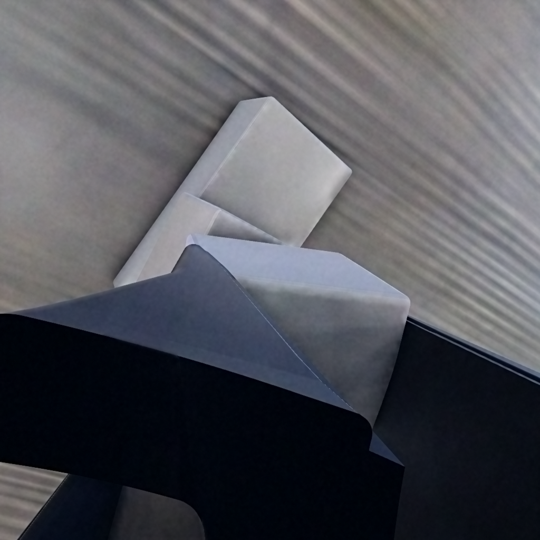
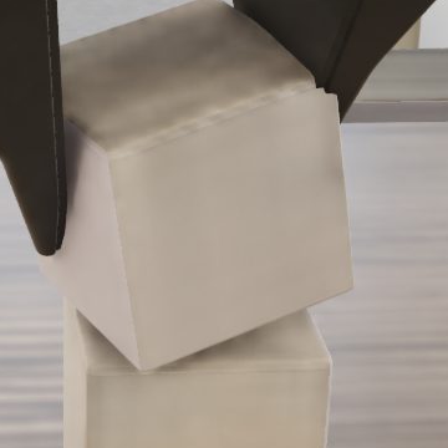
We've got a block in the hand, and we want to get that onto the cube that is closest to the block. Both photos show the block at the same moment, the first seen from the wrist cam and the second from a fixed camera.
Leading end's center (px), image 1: (254, 319)
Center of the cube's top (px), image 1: (248, 310)
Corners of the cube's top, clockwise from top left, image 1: (220, 208), (342, 273), (273, 399), (144, 352)
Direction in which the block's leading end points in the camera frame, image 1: [-0.21, -0.24, 0.95]
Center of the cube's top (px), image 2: (193, 306)
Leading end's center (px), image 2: (194, 280)
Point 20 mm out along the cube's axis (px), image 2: (199, 155)
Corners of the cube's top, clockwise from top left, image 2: (62, 258), (290, 251), (335, 359), (85, 368)
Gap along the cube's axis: 3.9 mm
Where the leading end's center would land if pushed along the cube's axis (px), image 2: (193, 308)
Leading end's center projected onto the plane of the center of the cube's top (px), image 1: (247, 313)
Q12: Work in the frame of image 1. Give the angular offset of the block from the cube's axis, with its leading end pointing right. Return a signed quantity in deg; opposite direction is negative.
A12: 10
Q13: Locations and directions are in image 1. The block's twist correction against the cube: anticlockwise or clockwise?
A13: The twist correction is clockwise.
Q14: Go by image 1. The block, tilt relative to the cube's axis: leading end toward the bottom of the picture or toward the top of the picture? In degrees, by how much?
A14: 2° down
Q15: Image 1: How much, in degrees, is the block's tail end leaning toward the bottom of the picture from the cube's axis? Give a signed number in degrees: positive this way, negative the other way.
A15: -2
